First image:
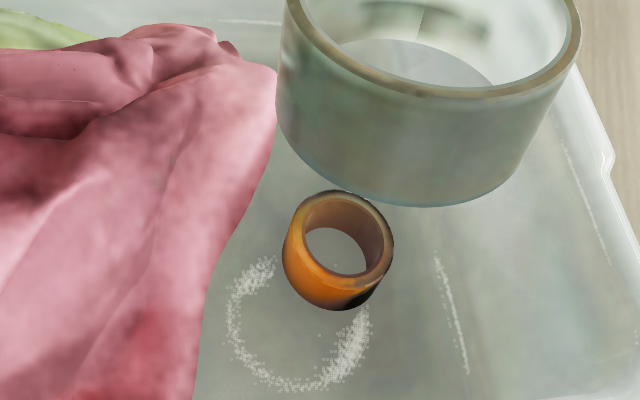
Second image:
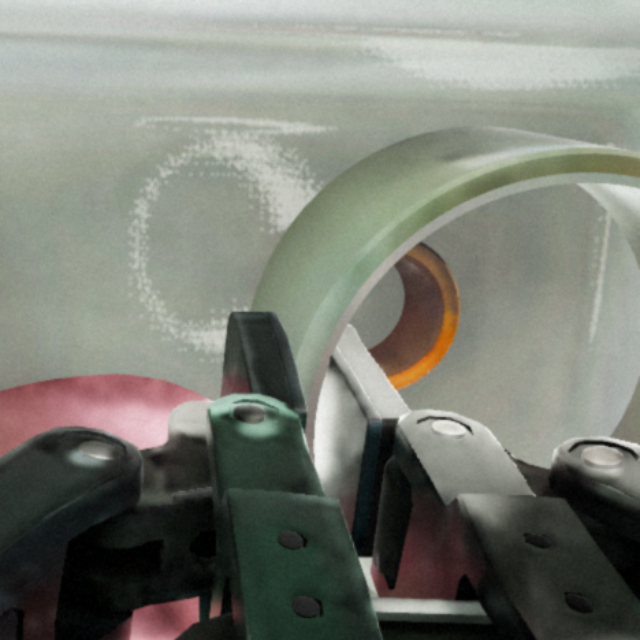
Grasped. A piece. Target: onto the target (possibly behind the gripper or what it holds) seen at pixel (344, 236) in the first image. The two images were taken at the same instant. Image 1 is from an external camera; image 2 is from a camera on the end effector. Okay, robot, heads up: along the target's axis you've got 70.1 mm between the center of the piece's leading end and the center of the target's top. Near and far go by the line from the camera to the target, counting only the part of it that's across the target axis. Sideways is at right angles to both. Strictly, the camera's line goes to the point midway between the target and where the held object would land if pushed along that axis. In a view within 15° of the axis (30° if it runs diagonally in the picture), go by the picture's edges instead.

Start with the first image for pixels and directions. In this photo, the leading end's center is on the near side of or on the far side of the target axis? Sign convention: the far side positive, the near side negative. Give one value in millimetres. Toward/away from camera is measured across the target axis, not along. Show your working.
The first image: leading end at (402, 110), target at (344, 236)
The second image: leading end at (457, 349), target at (377, 314)
Let g be the gap along the axis, d the offset away from the first image's camera, and s the offset to the right in the first image
s ≈ -1.5 mm
In the first image it looks 47.5 mm out along the axis: 0.53 g + 0.85 d = 47.5
In the second image it looks 16.9 mm out along the axis: 0.4 g - 0.9 d + 0.15 s = 16.9
Solving: g = 70.1 mm, d = 12.1 mm
So: 12.1
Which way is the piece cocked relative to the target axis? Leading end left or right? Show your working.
Leading end at (402, 110)
30 mm back along its center line: (422, 40)
If it were straight, that would be at (432, 47)
The difference has a component of 12.3 px left
At about 3.28 px/mm, that's 12.3 / 3.28 = 3.8 mm
Its tail end leans asin(3.8 / 30) = 7° that way, so its leading end points right
So: right
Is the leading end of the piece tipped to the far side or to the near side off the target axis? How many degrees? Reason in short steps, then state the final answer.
If it were straight, the piece would be seen about 44° from end-on
It's seen about 47° from end-on
Its tail end leans 47 - 44 = 3° to the far side, so its leading end points to the near side
So: near side, 3°
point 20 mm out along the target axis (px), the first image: (356, 212)
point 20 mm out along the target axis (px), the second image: (406, 328)
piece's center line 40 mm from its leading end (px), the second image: (540, 419)
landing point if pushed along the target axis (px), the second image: (338, 293)
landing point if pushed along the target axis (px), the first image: (351, 213)
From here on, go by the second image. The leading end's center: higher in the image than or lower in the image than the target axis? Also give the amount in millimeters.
higher, 0.5 mm
